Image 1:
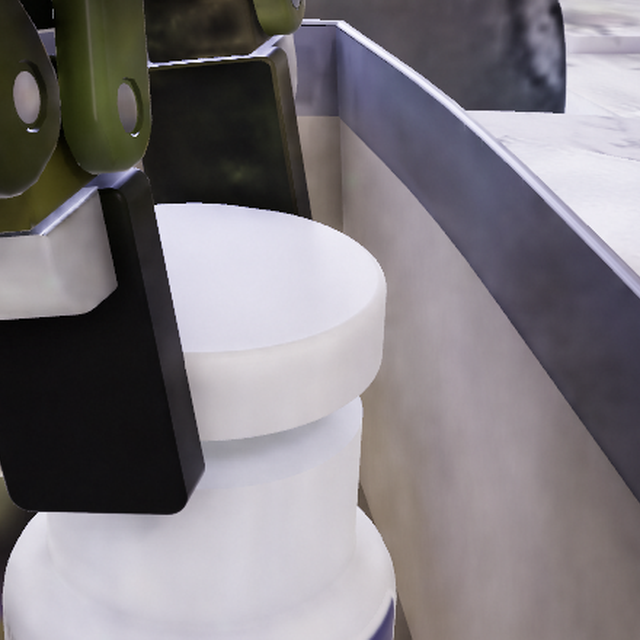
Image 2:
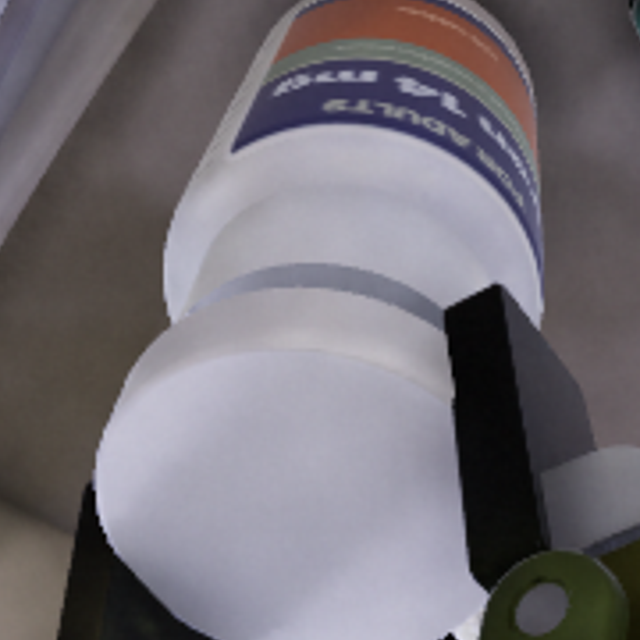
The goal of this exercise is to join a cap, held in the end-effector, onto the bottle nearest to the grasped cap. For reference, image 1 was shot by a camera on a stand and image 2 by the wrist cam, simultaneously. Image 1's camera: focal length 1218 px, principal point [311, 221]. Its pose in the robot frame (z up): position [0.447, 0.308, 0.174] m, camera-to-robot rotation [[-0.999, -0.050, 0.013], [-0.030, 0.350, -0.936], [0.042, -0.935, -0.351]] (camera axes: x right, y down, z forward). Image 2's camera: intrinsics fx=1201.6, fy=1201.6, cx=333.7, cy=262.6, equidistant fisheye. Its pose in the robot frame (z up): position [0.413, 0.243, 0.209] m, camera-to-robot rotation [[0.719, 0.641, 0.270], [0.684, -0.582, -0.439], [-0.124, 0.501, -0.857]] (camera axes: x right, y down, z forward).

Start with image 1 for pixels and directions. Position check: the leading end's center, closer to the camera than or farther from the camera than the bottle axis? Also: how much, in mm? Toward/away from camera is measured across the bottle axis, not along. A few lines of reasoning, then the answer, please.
Image 1: leading end at [198, 343], bottle at [203, 400]
Image 2: leading end at [314, 462], bottle at [325, 413]
Let g be the gap along the axis, d the offset away from image 1's camera, and s the offset to the right in image 1
s ≈ -0.8 mm
In image 1 it looks 7.1 mm out along the axis: 0.87 g + 0.48 d = 7.1
In image 2 it looks 0.0 mm across the axis (right is positive): -0.46 d - 0.89 s = 0.0
Solving: g = 7.3 mm, d = 1.5 mm
Final answer: farther, 1.5 mm
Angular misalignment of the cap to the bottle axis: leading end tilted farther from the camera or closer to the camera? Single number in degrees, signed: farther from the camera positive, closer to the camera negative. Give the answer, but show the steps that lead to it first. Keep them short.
If it were straight, the cap would be seen about 64° from end-on
It's seen about 63° from end-on
Its tail end leans 64 - 63 = 1° closer to the camera, so its leading end points farther from the camera
Final answer: 1
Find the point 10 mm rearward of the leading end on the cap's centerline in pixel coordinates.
[199, 272]
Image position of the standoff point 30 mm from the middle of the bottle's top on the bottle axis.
[206, 178]
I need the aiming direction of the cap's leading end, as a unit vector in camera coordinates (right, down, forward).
[-0.04, 0.93, 0.37]
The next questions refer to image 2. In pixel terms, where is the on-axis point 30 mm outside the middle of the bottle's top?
[285, 594]
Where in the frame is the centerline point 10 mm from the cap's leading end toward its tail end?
[303, 520]
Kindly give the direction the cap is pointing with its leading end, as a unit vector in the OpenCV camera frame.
[0.11, -0.49, 0.86]
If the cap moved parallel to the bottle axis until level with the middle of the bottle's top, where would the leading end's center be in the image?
[323, 424]
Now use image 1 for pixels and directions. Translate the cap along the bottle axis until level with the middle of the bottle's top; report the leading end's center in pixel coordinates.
[197, 394]
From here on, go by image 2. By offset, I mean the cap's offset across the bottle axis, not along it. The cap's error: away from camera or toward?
Away from the camera.
